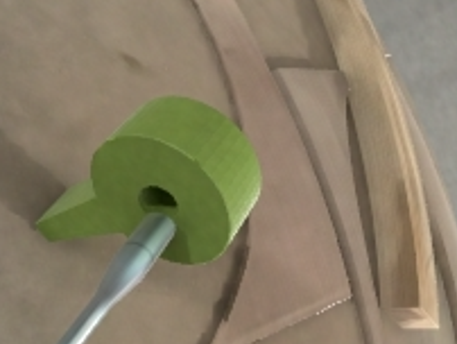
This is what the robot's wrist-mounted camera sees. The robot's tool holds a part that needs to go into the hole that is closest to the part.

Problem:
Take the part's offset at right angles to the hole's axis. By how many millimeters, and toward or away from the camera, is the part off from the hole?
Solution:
3.6 mm away from the camera.
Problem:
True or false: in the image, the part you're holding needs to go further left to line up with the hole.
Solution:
True
